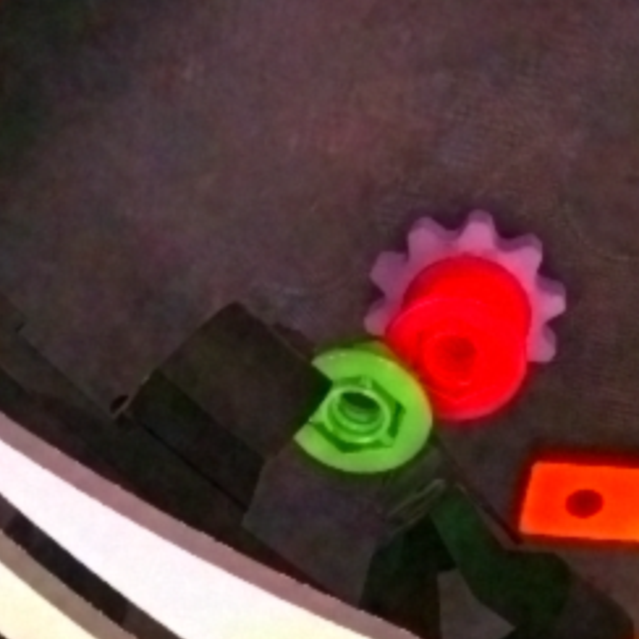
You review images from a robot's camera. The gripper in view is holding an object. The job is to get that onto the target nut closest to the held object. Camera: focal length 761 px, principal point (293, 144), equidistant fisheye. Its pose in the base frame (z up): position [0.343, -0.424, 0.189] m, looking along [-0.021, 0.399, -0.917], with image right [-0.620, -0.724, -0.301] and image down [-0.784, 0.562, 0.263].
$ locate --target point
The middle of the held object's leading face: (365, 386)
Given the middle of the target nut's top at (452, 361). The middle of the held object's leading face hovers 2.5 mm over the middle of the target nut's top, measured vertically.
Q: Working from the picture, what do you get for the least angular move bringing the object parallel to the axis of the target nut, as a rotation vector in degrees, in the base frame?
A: [-2, 1, 0]
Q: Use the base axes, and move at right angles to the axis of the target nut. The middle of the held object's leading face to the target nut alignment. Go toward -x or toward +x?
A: -x
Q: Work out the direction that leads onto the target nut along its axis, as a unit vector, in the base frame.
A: [0.00, 0.00, -1.00]
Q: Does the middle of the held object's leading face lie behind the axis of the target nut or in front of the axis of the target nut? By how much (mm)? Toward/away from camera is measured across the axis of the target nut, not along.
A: behind, 12 mm
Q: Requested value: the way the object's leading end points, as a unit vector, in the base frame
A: [0.02, 0.03, -1.00]
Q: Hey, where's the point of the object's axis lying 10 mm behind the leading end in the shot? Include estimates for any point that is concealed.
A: (357, 409)
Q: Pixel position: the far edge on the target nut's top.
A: (431, 418)
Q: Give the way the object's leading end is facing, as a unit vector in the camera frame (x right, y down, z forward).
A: [0.26, -0.26, 0.93]
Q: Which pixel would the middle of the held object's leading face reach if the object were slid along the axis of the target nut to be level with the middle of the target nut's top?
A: (367, 380)
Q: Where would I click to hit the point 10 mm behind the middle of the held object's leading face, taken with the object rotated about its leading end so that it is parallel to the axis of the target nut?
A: (355, 409)
